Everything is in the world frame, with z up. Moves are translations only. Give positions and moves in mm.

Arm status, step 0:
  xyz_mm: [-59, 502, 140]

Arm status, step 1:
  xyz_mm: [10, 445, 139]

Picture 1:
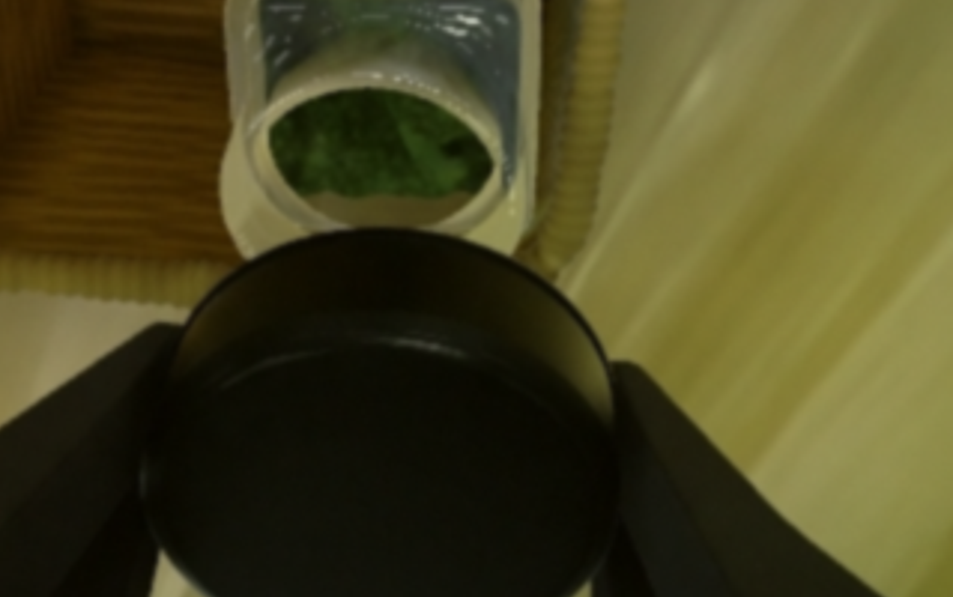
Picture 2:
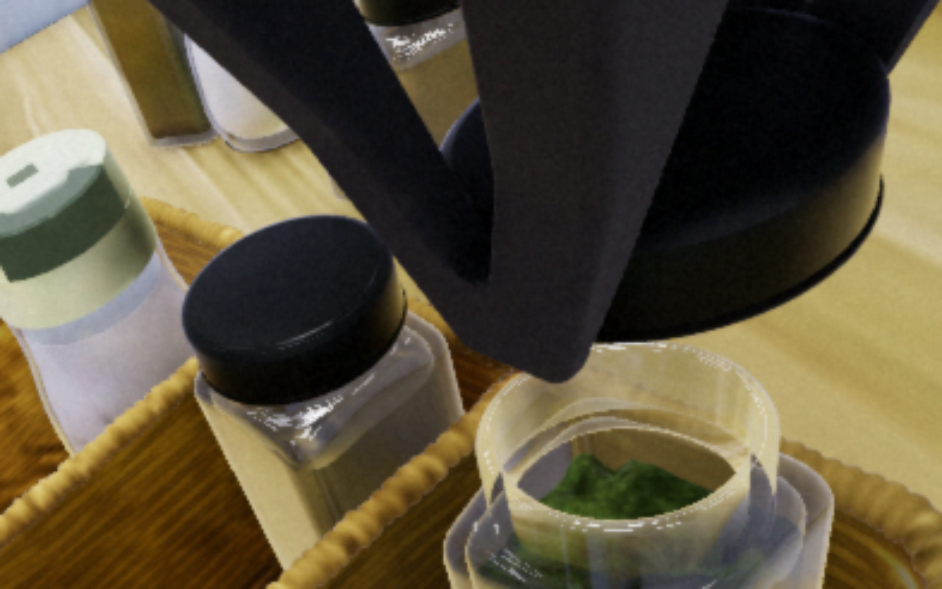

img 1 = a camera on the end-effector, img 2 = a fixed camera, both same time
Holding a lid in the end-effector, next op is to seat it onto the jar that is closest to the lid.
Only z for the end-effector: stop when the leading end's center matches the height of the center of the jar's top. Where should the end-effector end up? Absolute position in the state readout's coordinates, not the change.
[10, 445, 106]
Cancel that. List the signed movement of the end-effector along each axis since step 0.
[69, -57, -1]
